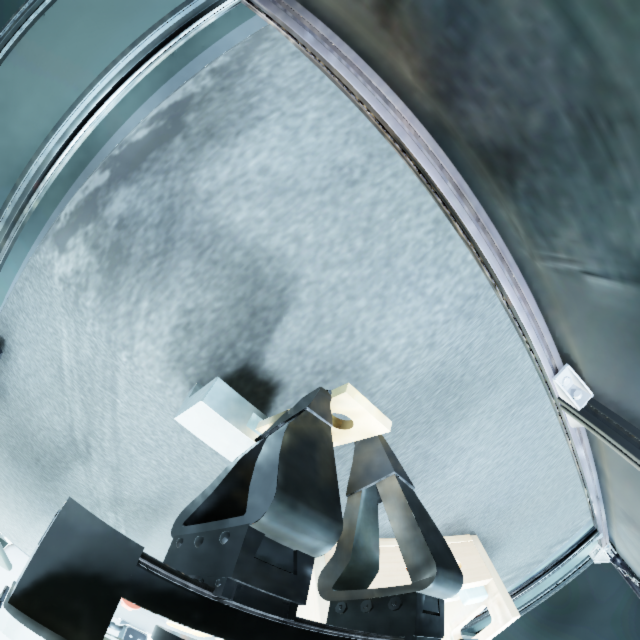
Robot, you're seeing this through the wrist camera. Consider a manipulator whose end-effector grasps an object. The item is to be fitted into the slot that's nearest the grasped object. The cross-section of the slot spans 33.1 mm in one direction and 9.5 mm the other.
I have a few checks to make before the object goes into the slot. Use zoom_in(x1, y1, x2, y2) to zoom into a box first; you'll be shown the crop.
zoom_in(200, 340, 380, 520)
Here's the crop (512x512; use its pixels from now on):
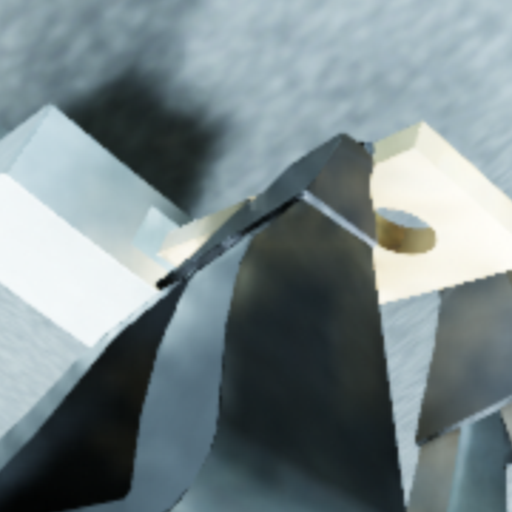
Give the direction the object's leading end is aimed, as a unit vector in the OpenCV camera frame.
[-0.65, 0.43, 0.63]
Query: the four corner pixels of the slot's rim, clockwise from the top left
[152, 205], [274, 298], [257, 336], [130, 243]
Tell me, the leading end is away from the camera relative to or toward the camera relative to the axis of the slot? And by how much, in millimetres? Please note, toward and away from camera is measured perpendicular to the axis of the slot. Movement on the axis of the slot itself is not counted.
1.7 mm away
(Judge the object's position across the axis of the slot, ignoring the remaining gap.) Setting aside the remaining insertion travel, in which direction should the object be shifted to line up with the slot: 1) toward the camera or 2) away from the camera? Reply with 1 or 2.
1
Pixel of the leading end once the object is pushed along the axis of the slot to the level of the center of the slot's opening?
[215, 282]
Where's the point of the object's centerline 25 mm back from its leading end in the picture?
[293, 259]
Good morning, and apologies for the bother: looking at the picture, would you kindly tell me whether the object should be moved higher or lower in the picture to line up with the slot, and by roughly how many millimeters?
Higher, by 2.5 mm
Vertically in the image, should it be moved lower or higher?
Higher
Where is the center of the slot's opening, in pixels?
[205, 272]
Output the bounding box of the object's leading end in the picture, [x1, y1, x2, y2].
[156, 231, 273, 329]
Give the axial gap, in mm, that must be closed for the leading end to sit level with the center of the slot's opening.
0.3 mm
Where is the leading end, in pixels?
[216, 282]
